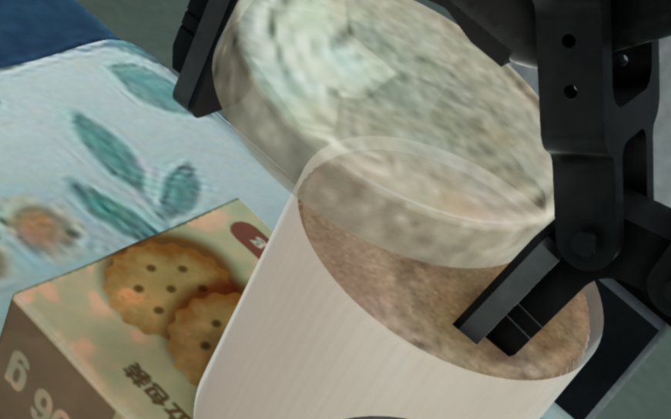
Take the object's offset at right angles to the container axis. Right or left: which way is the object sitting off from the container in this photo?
left

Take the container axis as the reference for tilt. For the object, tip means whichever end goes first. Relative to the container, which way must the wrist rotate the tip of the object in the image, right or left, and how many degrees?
Right, 3 degrees
